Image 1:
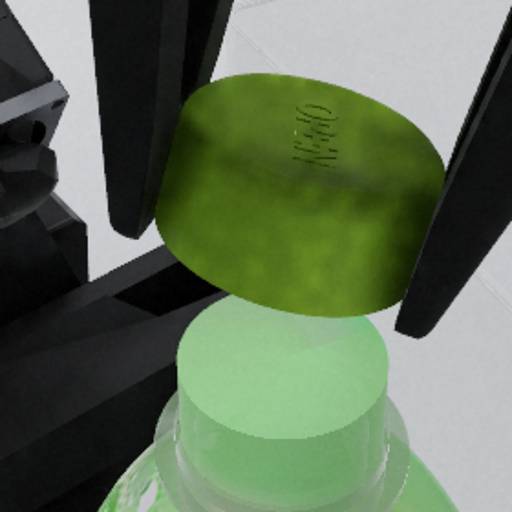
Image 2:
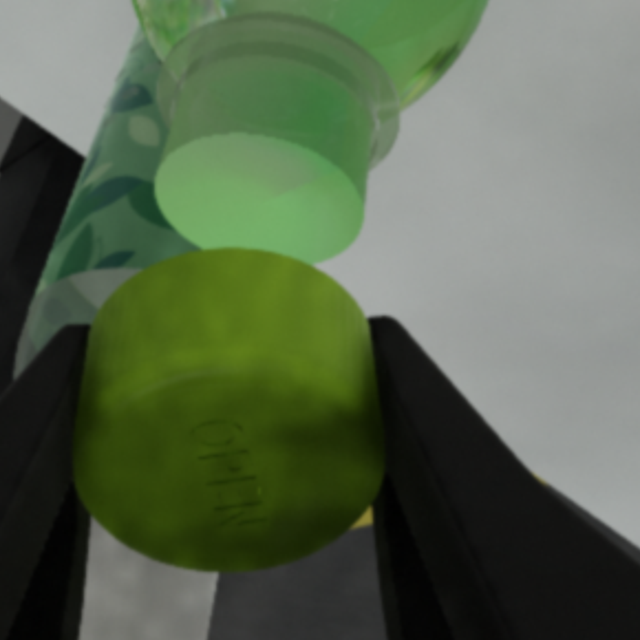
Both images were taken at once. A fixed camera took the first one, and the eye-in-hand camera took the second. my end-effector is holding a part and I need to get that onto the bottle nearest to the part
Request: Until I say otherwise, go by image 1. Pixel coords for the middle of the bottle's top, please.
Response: x=282, y=357

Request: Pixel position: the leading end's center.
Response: x=286, y=237

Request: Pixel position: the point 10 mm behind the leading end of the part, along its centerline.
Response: x=308, y=160

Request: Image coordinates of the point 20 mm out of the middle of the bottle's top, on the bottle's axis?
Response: x=285, y=231

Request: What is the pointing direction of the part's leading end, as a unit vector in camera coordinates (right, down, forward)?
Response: [-0.21, 0.87, 0.45]

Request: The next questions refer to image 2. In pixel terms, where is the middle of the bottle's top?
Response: x=257, y=205

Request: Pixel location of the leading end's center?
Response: x=230, y=359

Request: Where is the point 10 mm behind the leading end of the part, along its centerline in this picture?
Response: x=229, y=443

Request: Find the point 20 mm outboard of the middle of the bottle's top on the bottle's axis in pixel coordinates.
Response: x=228, y=361

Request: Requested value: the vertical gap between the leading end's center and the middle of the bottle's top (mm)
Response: 19.5

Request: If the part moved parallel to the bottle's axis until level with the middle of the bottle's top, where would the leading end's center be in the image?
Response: x=259, y=207

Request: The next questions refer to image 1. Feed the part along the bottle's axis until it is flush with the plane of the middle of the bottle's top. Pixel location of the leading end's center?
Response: x=283, y=359

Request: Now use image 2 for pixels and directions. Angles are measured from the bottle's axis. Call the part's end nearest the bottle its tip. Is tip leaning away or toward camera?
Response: away

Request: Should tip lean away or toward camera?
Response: toward

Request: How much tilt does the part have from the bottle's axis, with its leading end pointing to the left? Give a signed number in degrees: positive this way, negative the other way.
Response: 8.0

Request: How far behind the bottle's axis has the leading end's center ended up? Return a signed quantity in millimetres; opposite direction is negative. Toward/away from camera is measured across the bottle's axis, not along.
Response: 0.3

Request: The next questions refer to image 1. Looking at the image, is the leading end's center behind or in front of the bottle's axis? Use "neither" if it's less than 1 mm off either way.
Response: neither

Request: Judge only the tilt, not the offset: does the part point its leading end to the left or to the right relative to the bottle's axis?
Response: left
